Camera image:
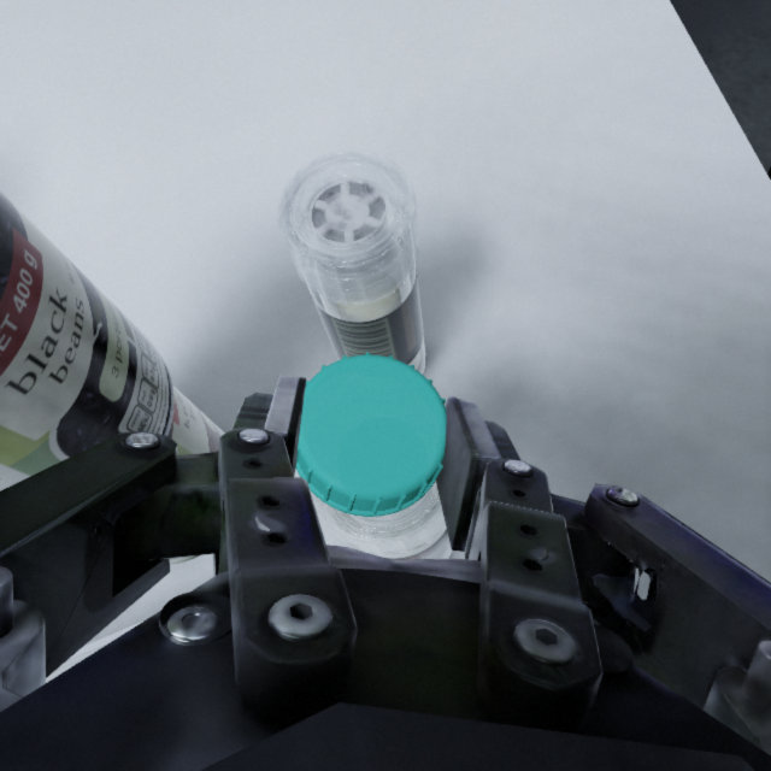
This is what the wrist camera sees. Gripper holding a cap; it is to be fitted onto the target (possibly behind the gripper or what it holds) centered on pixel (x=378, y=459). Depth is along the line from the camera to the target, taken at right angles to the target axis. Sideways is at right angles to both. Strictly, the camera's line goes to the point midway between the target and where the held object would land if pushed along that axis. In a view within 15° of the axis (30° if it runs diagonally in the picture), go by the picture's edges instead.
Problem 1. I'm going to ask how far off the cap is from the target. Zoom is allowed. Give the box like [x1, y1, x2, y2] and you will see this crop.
[240, 390, 510, 660]
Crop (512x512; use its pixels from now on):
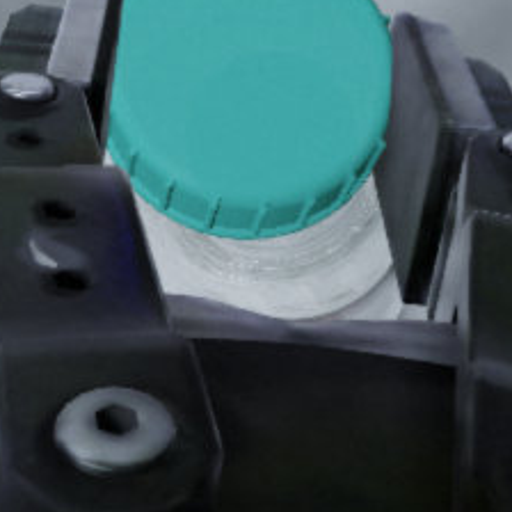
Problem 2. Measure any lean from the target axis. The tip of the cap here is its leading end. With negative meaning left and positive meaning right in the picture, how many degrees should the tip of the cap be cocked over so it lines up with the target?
14.3°
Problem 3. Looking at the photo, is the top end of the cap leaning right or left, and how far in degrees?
Right, 14.3°
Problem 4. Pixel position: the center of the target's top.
(263, 131)
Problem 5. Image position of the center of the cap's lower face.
(243, 92)
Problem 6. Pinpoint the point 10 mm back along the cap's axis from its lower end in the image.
(252, 64)
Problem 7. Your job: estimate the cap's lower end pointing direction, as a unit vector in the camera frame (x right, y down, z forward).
[-0.14, 0.44, 0.89]
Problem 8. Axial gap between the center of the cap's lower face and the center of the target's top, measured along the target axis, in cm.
1.9 cm
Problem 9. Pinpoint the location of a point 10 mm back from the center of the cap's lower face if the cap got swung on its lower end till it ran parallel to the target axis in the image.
(233, 69)
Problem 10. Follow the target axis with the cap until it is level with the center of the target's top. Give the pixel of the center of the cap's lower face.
(260, 130)
